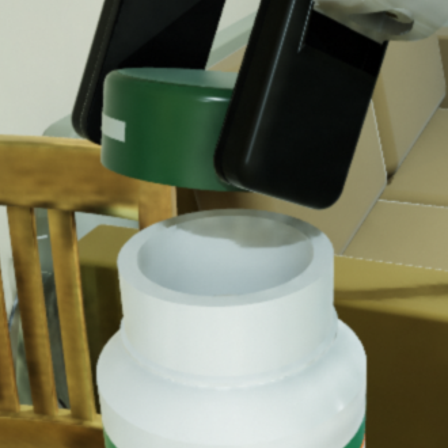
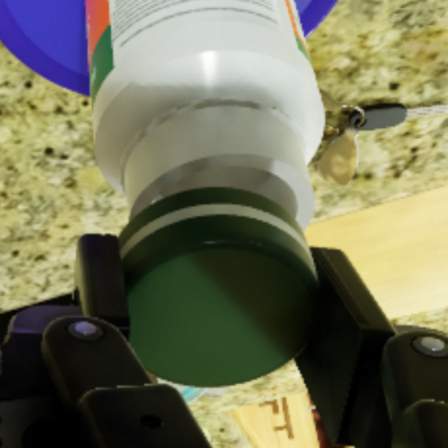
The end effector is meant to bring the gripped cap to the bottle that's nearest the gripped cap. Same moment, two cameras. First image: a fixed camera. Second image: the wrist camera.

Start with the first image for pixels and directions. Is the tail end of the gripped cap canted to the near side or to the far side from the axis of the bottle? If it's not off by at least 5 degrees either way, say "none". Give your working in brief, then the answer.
If it were straight, the gripped cap would be seen about 69° from end-on
It's seen about 80° from end-on
Its tail end leans 80 - 69 = 11° to the far side, so its leading end points to the near side
So: Far side
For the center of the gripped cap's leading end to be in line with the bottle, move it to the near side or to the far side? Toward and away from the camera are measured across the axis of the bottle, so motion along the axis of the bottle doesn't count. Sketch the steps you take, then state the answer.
The first image: leading end at [212, 167], bottle at [224, 252]
The second image: leading end at [207, 267], bottle at [220, 218]
Let g be the gap along the axis, d the offset away from the first image's camera, and s the offset to the right in the first image
s ≈ -1.4 mm
In the first image it looks 14.7 mm out along the axis: 0.89 g + 0.45 d = 14.7
In the second image it looks 9.0 mm out along the axis: 0.78 g - 0.51 d - 0.37 s = 9.0
Solving: g = 14.1 mm, d = 4.9 mm
So: Near side
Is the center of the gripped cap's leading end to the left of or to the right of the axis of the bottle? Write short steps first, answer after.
Leading end at [212, 167], bottle at [224, 252]
Gap along the axis ≈ 14.1 mm
Pushed straight on, it lands at [216, 240]
Its miss has a component of 7.9 px left
Scale that way ≈ 5.63 px/mm
Offset = 7.9 / 5.63 = 1.4 mm
So: Left
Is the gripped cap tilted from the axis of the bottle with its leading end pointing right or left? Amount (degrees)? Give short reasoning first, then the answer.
Leading end at [212, 167]
10 mm back along its center line: [216, 109]
If it were straight, that would be at [209, 111]
The difference has a component of 8.0 px right
At about 5.94 px/mm, that's 8.0 / 5.94 = 1.3 mm
Its tail end leans asin(1.3 / 10) = 7° that way, so its leading end points left
So: 7 degrees left
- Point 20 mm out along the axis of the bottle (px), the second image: [233, 298]
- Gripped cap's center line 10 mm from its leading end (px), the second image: [212, 302]
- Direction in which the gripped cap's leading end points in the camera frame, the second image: [0.05, -0.66, 0.75]
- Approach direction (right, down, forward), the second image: [-0.01, -0.81, 0.59]
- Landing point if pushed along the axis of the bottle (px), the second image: [199, 212]
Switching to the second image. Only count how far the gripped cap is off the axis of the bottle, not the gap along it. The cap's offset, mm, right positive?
-4.0 mm
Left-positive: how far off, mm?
4.0 mm
